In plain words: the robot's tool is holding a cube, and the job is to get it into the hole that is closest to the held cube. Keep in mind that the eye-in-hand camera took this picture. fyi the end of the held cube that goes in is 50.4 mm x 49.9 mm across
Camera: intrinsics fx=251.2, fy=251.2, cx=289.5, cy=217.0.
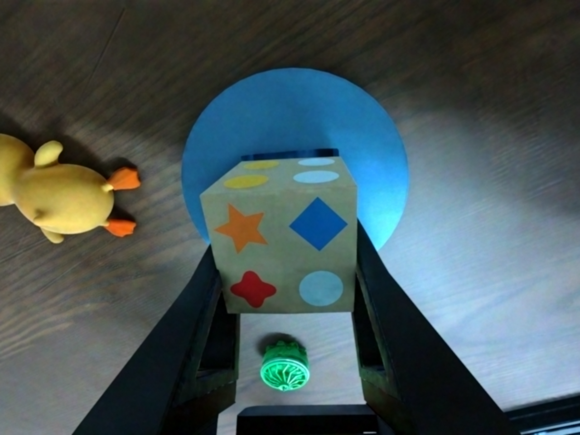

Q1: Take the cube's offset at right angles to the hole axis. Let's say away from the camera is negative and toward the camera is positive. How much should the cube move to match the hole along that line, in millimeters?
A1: +0.9 mm

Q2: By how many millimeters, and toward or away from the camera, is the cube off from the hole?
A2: 0.9 mm away from the camera.

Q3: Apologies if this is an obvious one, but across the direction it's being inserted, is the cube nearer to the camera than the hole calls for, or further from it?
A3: further

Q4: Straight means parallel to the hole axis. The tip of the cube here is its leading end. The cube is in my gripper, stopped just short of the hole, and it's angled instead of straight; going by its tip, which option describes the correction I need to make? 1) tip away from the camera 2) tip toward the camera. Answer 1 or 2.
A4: 2
